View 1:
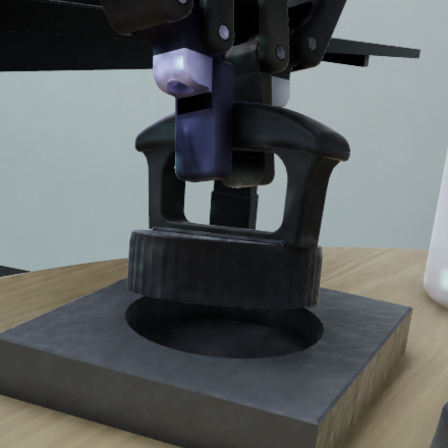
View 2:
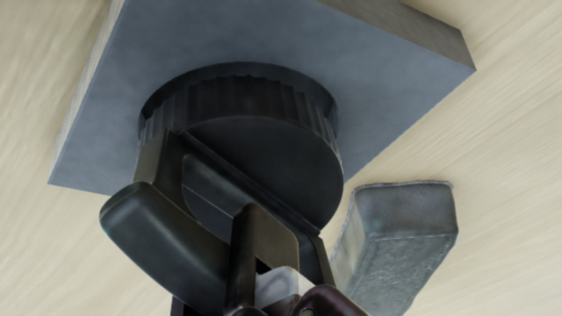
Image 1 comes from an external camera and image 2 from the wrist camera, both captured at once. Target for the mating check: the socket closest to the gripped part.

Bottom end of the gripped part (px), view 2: [237, 155]
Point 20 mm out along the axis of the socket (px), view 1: [230, 266]
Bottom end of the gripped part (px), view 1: [224, 296]
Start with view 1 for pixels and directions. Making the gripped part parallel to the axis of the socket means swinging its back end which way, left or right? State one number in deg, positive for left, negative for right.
-1
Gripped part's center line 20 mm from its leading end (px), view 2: [240, 196]
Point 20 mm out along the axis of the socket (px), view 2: [243, 179]
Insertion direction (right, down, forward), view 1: [-0.12, 0.90, 0.41]
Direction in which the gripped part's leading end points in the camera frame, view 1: [-0.09, 0.98, 0.20]
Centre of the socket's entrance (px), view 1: [226, 318]
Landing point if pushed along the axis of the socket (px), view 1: [222, 319]
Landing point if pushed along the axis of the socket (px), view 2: [236, 135]
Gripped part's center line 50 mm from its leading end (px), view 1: [232, 153]
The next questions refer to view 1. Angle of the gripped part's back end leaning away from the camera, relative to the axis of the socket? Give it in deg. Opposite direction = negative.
13
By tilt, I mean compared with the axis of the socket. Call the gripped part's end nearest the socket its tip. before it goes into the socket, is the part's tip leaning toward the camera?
yes
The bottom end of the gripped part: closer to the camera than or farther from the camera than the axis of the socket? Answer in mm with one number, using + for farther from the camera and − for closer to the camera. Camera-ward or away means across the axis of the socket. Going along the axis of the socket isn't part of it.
-1.0
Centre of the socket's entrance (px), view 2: [240, 133]
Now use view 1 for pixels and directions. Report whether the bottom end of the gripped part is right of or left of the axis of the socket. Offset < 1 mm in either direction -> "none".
Left
